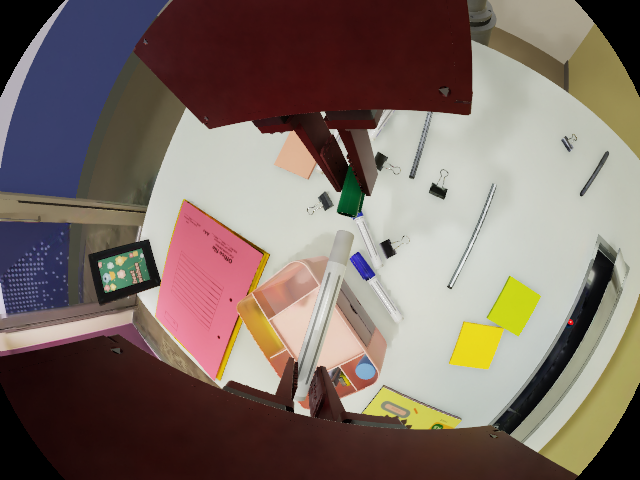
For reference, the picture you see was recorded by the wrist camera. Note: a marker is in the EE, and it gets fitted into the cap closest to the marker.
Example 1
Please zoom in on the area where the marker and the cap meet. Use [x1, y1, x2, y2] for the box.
[300, 200, 420, 320]
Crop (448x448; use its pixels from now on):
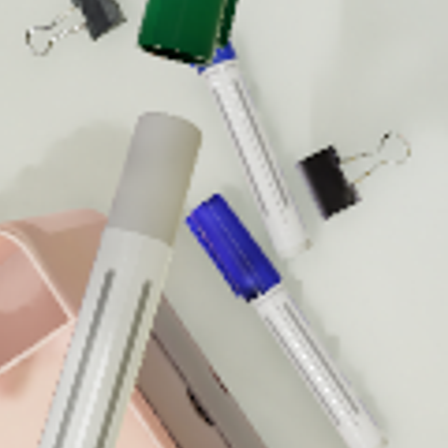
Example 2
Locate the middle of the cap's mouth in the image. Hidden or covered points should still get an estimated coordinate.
(173, 55)
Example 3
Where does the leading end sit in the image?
(170, 124)
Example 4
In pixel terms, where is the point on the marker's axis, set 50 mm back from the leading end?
(98, 374)
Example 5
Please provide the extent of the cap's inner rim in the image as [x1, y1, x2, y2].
[139, 45, 208, 65]
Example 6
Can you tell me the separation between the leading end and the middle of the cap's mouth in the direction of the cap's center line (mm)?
14 mm
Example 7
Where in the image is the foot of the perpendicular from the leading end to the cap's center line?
(157, 123)
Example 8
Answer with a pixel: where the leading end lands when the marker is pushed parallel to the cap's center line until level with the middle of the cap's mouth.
(187, 54)
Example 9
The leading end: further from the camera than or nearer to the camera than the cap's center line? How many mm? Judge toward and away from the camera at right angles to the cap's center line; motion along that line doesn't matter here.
Can't tell exactly from this view: somewhere between 24 mm nearer and 3 mm nearer. I'd look again from closer, or from another side.
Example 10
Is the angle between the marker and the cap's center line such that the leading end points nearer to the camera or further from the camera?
Further
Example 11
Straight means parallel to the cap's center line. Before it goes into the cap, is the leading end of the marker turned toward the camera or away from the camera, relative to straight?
away
